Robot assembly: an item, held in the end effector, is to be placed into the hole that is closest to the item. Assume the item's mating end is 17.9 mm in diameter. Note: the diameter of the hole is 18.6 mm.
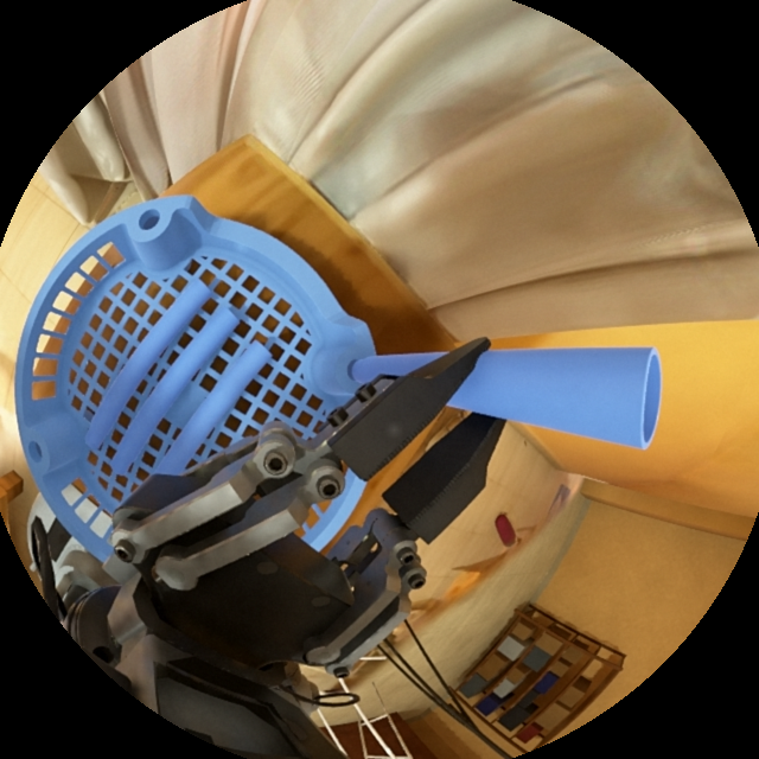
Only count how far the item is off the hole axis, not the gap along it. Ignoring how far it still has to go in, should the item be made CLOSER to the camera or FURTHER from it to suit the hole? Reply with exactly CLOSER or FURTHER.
FURTHER
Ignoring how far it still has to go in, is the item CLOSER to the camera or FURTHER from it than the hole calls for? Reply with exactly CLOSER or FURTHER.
CLOSER
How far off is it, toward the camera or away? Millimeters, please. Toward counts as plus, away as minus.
+1.7 mm
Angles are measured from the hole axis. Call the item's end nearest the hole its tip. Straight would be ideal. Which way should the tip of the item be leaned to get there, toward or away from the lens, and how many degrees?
Toward the lens, 6°
